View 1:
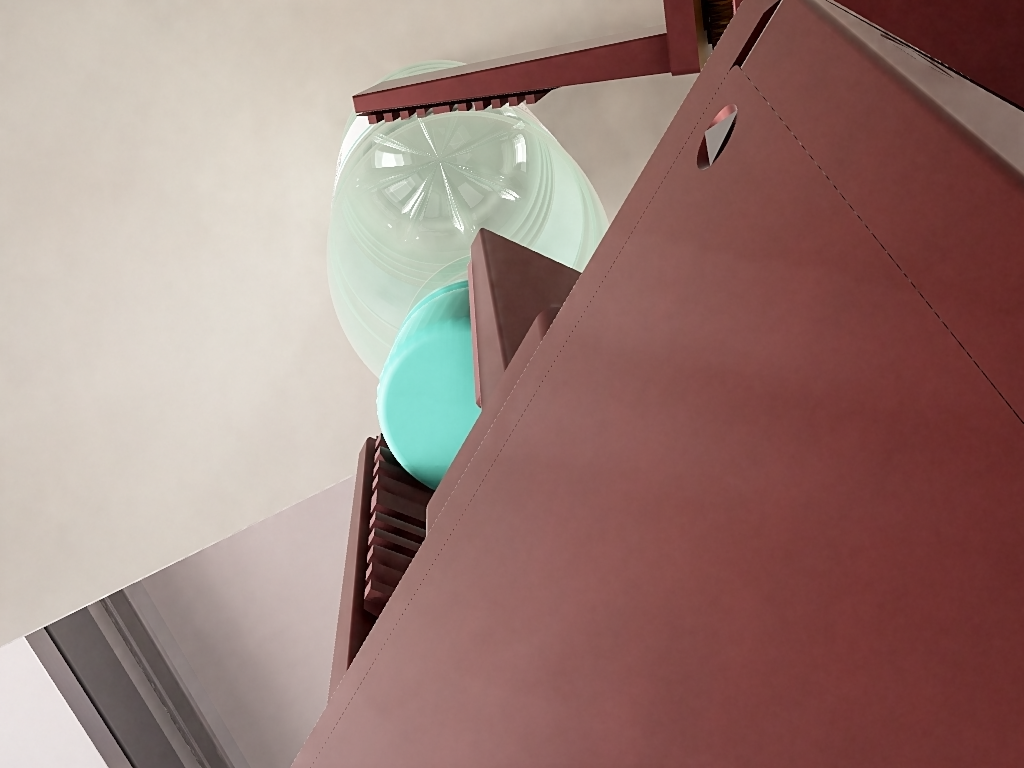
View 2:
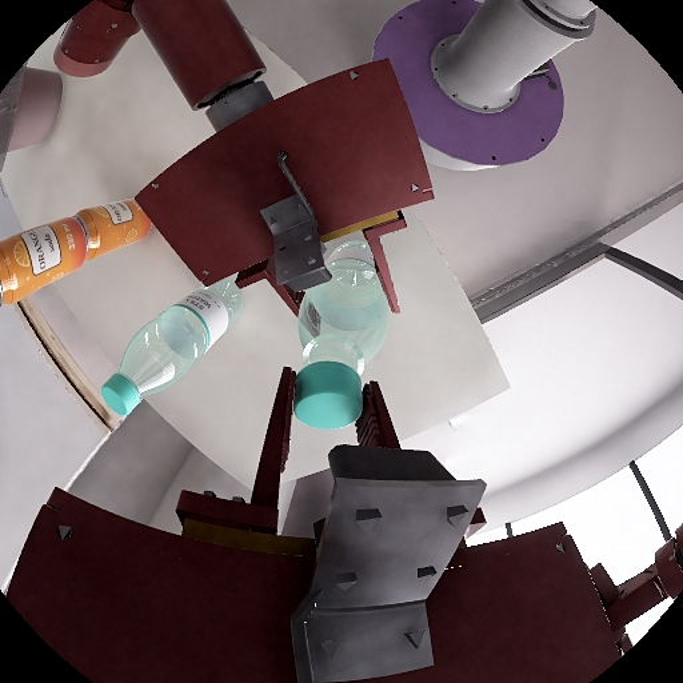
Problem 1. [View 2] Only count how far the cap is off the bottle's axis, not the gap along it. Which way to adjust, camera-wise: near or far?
Near.
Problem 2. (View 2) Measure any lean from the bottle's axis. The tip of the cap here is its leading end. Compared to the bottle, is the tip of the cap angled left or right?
Left.
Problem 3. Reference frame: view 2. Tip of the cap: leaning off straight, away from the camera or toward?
Toward
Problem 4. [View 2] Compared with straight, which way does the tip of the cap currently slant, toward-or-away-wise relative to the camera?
Toward the camera
